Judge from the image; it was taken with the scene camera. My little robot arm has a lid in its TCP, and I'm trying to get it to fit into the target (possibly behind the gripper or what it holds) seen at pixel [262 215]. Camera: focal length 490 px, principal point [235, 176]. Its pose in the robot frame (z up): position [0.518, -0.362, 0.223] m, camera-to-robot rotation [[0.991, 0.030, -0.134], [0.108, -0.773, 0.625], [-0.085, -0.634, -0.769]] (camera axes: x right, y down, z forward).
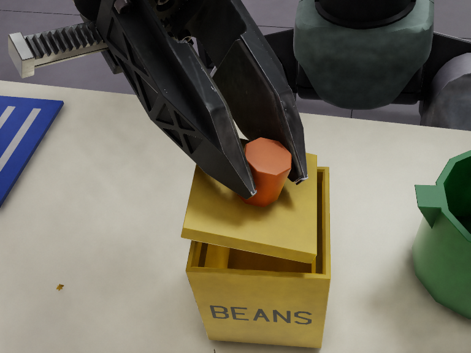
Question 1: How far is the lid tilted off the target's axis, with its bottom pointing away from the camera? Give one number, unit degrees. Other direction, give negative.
2
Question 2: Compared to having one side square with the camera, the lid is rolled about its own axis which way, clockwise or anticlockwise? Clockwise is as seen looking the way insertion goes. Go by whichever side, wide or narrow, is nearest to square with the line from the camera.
anticlockwise
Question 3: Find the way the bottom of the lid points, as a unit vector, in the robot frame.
[-0.28, -0.02, -0.96]
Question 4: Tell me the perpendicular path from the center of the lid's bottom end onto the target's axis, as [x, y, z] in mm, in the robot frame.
[3.5, 0.7, 0.0]
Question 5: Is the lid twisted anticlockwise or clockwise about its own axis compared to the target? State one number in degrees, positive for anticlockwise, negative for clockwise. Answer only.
0
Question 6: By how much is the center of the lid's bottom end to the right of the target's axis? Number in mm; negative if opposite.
-4
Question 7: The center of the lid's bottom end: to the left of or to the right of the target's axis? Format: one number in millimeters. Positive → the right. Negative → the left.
-4
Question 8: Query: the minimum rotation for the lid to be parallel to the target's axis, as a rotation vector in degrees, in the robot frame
[1, -16, 0]
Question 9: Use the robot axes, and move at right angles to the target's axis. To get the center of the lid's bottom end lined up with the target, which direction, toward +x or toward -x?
+x
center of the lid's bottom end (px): [251, 200]
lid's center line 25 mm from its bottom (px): [267, 157]
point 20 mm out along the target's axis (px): [259, 183]
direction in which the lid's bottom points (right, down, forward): [-0.20, 0.61, 0.76]
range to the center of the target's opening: 19.1 cm
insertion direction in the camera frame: [0.09, 0.63, 0.77]
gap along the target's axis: 10 mm
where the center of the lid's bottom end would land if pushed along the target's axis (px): [252, 216]
